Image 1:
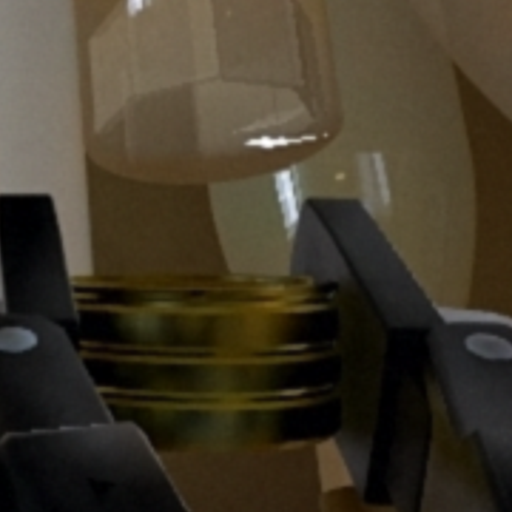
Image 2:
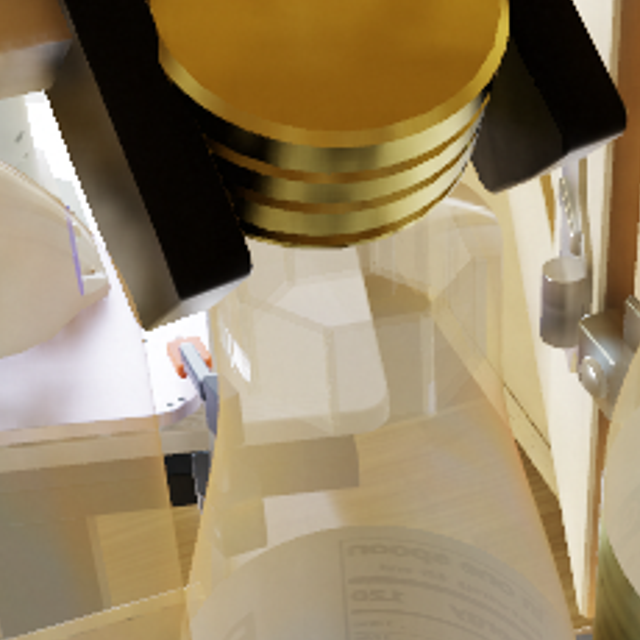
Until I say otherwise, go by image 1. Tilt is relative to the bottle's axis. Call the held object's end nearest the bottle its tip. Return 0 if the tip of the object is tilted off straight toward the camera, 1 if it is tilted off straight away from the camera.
0
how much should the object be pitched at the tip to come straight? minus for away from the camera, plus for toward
-21°
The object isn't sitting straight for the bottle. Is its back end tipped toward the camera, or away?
Away
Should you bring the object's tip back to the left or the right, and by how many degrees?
The left, 5°
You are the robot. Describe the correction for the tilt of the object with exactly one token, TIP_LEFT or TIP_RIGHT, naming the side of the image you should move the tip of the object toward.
TIP_LEFT
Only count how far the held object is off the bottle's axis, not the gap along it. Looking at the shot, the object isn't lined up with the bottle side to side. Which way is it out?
Left
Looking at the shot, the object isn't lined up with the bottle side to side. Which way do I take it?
Right
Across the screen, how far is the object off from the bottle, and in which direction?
4 mm to the left
